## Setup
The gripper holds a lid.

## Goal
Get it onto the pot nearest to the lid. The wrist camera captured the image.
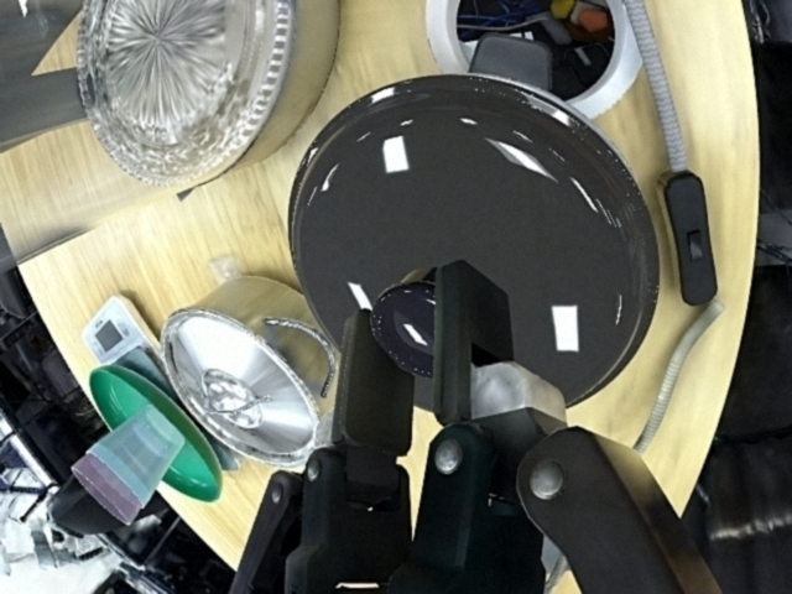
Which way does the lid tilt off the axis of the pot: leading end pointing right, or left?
right
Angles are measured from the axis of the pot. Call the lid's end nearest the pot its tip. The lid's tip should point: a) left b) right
a
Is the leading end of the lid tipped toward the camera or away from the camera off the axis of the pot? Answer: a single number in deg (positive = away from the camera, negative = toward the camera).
-6
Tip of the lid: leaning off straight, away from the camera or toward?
Toward
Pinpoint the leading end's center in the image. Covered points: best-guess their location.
(454, 281)
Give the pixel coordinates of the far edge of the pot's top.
(409, 393)
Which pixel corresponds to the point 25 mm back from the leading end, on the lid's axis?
(426, 330)
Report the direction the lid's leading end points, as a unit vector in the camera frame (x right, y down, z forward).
[0.40, -0.53, 0.74]
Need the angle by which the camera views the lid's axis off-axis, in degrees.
36 deg
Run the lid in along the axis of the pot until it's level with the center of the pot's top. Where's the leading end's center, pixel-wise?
(460, 268)
